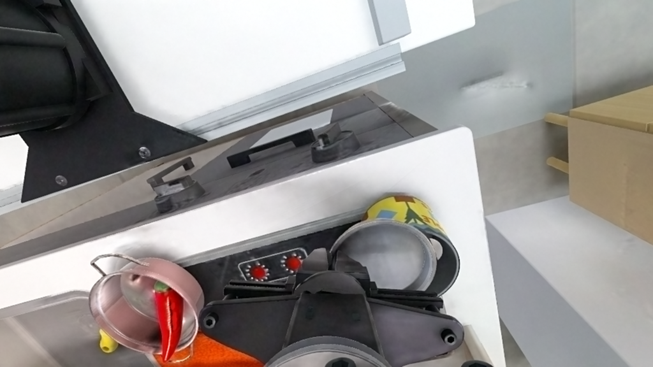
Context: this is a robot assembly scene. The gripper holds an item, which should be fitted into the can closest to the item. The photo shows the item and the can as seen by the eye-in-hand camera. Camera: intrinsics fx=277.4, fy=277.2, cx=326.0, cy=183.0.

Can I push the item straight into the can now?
Not yet. Shift the item 18.1 mm right and 21.5 mm away from the camera. Then slide it straight in.
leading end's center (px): (379, 258)
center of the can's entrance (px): (411, 269)
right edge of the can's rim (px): (456, 259)
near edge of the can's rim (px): (402, 233)
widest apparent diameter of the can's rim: 89 px
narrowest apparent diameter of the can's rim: 70 px
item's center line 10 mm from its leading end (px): (381, 268)
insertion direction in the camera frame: [0.05, -0.38, 0.92]
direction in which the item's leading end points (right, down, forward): [0.04, -0.37, 0.93]
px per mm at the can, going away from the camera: 1.2
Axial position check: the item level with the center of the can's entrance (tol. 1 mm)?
no
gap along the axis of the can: 8.6 mm
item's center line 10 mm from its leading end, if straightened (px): (381, 268)
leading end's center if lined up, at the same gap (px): (414, 278)
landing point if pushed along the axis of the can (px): (377, 250)
